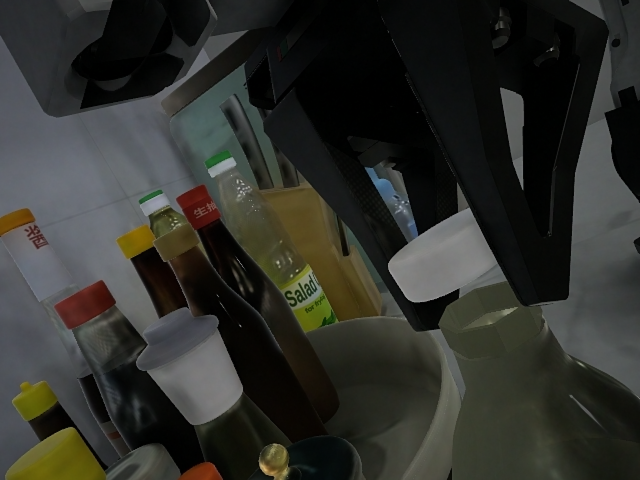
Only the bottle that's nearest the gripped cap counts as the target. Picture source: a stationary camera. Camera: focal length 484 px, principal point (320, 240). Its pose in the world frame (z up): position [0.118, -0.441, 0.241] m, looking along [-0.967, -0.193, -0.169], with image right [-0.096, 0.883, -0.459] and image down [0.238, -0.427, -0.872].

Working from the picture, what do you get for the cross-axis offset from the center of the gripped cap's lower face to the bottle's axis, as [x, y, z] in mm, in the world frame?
[-2.1, 1.6, 0.0]

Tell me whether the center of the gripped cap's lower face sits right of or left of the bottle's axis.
left

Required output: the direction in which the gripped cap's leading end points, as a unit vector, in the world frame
[0.10, 0.12, -0.99]

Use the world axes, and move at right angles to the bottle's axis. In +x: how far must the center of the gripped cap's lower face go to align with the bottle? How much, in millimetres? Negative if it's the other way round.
-2.1

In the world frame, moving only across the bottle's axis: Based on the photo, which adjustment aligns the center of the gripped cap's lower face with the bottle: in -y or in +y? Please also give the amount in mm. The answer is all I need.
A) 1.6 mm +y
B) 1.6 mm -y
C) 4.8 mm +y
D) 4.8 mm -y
A

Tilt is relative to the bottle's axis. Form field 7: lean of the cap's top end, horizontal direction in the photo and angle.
Left, 7°

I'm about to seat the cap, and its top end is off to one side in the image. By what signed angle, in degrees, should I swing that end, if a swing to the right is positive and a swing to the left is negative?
7°

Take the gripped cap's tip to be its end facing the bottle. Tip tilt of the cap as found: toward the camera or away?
As found, the tip is tilted 6° toward the camera.

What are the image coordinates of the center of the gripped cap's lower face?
(460, 270)

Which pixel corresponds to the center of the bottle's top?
(483, 305)

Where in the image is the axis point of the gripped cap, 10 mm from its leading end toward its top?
(440, 238)

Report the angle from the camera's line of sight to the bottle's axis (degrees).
65°

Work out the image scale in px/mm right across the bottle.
3.8

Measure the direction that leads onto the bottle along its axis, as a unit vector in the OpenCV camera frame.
[0.46, 0.87, 0.17]

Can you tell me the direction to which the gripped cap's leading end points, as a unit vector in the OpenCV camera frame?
[0.55, 0.84, 0.04]

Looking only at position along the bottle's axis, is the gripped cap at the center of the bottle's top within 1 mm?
no

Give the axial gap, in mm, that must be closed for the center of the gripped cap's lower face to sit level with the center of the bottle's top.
12.4 mm

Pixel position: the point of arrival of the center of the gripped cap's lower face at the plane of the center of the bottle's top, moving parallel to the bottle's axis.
(479, 310)

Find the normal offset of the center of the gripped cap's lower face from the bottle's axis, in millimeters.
2.6 mm

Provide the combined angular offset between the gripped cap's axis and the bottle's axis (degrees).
9°
